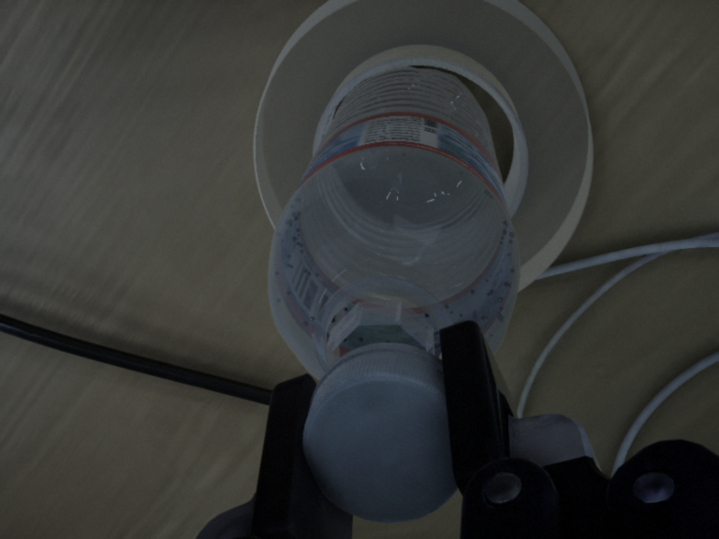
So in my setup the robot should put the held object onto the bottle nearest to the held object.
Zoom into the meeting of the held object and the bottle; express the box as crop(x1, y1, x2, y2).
crop(230, 170, 560, 500)
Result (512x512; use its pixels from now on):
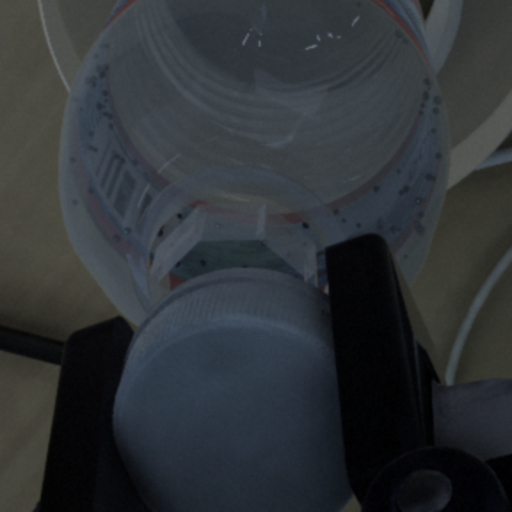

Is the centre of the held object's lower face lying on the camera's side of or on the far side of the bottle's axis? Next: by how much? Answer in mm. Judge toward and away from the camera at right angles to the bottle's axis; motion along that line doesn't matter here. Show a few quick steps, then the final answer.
Leading end at (250, 385), bottle at (233, 305)
Gap along the axis ≈ 25.7 mm
Pushed straight on, it lands at (261, 278)
Its miss has a component of 29.8 px towards the camera
Scale that way ≈ 6.72 px/mm
Offset = 29.8 / 6.72 = 4.4 mm
Answer: camera's side, 4.4 mm

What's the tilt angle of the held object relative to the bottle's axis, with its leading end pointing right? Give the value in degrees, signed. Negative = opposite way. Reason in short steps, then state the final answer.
Leading end at (250, 385)
10 mm back along its center line: (241, 428)
If it were straight, that would be at (245, 437)
The difference has a component of 4.9 px left
At about 9.5 px/mm, that's 4.9 / 9.5 = 0.5 mm
Its back end leans asin(0.5 / 10) = 3° that way, so its leading end points right
Answer: 3

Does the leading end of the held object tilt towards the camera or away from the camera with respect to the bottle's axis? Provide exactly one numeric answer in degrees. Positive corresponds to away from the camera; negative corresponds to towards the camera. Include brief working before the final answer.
If it were straight, the held object would be seen about 33° from end-on
It's seen about 27° from end-on
Its back end leans 33 - 27 = 6° towards the camera, so its leading end points away from the camera
Answer: 6
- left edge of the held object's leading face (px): (125, 367)
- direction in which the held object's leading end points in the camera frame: [0.13, -0.28, 0.95]
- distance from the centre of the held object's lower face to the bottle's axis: 5.5 mm
